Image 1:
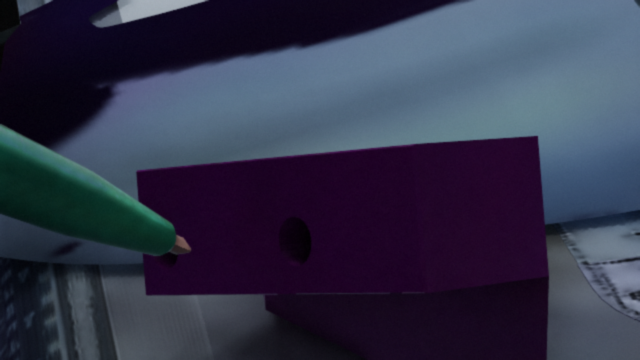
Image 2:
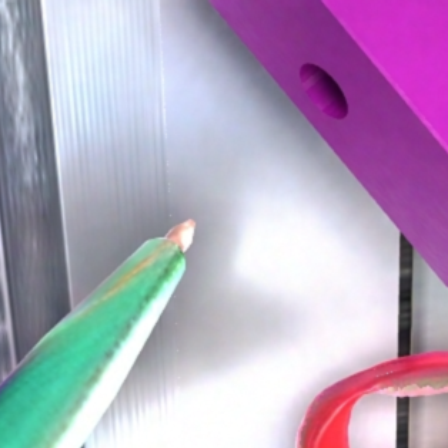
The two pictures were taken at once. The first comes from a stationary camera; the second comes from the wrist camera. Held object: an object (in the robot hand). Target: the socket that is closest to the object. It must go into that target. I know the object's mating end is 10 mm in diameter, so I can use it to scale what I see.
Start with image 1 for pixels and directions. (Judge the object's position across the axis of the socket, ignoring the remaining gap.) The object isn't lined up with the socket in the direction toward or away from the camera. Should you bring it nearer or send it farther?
Farther
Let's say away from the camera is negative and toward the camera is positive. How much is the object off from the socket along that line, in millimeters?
+2.8 mm
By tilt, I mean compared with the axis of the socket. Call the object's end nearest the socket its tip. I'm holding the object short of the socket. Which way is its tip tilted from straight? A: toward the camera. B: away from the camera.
B
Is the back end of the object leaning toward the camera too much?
Yes
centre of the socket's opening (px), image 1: x=294, y=241
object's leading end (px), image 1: x=189, y=250
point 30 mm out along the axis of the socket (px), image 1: x=192, y=252
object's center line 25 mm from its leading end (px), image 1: x=111, y=217
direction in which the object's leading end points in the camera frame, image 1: [0.60, 0.30, 0.74]
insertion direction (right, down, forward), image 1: [0.75, -0.06, 0.66]
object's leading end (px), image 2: x=192, y=222
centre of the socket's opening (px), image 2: x=323, y=91
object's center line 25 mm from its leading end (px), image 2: x=114, y=321
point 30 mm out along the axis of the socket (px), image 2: x=193, y=199
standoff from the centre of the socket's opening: 32.9 mm
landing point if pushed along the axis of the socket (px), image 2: x=335, y=102
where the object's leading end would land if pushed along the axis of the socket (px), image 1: x=302, y=238
